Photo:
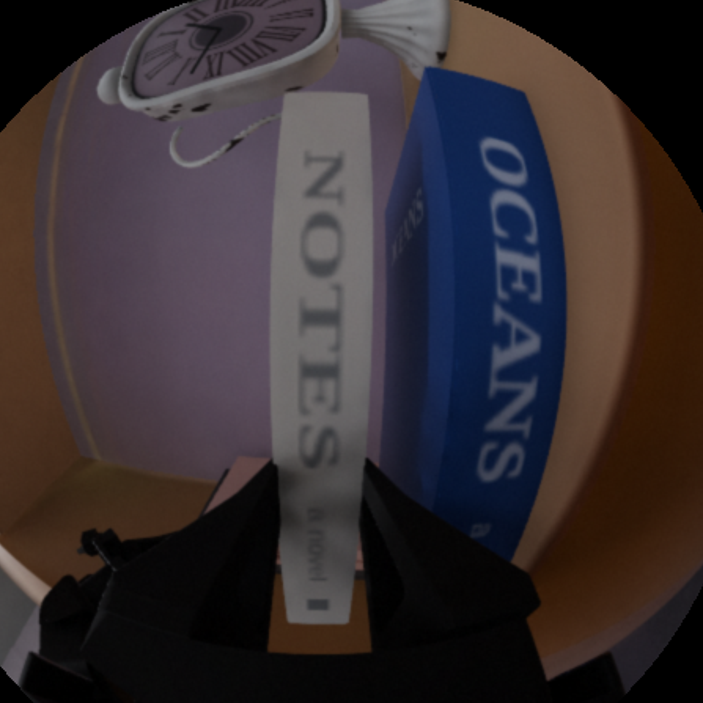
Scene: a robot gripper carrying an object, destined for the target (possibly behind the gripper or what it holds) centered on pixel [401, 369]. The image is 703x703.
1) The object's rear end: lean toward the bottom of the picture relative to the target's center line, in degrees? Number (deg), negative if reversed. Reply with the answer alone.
0
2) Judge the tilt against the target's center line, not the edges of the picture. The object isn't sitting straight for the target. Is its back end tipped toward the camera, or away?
Toward
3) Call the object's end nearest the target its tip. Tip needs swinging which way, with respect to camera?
Toward the camera.
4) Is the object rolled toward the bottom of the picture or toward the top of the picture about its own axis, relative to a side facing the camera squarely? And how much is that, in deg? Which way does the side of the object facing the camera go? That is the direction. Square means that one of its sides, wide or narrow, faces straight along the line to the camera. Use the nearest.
Down, 7°
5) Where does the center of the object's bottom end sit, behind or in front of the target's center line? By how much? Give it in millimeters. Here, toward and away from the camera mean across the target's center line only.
Hard to tell from this view: somewhere between 4 mm in front and 17 mm behind. I'd look again from closer, or from another side.
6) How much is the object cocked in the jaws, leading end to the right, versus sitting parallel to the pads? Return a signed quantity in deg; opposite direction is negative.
89
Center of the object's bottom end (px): [347, 368]
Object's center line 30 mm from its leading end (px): [296, 367]
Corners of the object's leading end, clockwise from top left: [368, 94], [348, 623], [336, 476], [341, 228]
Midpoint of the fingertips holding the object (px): [320, 470]
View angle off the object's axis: 85°
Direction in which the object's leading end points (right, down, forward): [1.00, 0.02, 0.01]
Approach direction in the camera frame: [1.00, 0.02, -0.08]
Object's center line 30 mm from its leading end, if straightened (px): [297, 367]
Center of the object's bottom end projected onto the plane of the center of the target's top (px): [397, 369]
